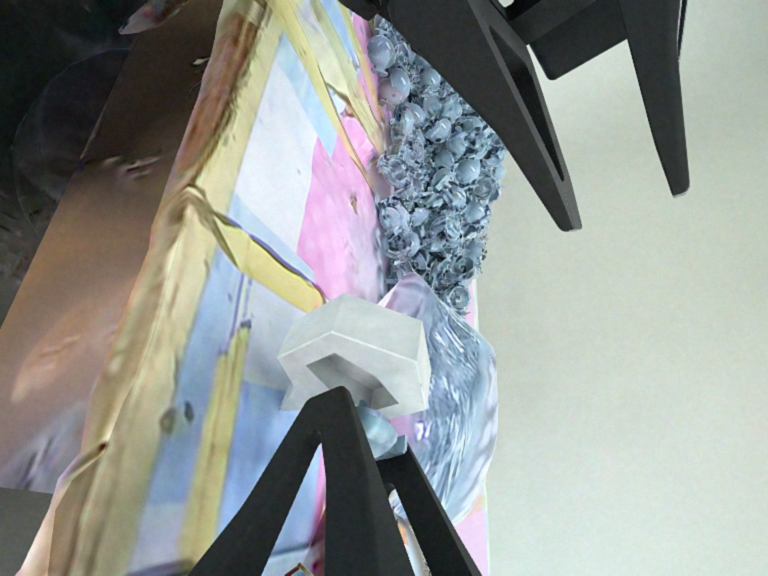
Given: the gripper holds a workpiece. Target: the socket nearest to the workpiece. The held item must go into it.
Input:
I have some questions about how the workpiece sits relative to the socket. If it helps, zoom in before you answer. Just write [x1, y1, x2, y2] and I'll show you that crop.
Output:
[270, 310, 460, 500]
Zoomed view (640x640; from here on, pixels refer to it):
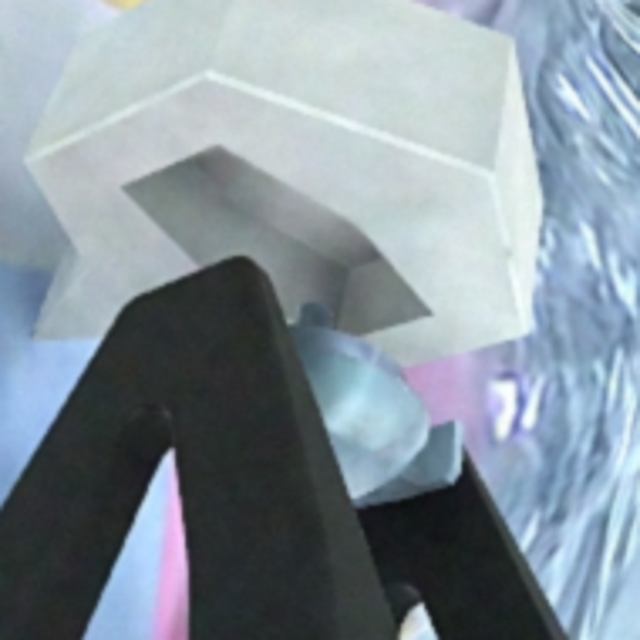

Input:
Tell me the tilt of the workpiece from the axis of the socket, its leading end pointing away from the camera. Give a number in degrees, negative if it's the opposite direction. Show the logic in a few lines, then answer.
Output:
Leading end at (314, 311)
10 mm back along its center line: (302, 403)
If it were straight, that would be at (292, 402)
The difference has a component of 1.7 px toward the camera
At about 4.68 px/mm, that's 1.7 / 4.68 = 0.4 mm
Its back end leans asin(0.4 / 10) = 2° that way, so its leading end points away from the camera
Answer: 2

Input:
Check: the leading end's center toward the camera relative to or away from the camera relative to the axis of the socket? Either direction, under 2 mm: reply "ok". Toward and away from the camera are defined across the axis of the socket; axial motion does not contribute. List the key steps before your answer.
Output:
Leading end at (314, 311), socket at (280, 252)
Gap along the axis ≈ 7.3 mm
Pushed straight in, it lands at (329, 250)
Its miss has a component of 13.7 px toward the camera
Scale that way ≈ 4.97 px/mm
Offset = 13.7 / 4.97 = 2.8 mm
Answer: Toward

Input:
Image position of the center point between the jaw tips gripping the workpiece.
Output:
(302, 368)

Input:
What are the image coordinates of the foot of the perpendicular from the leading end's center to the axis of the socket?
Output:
(264, 312)
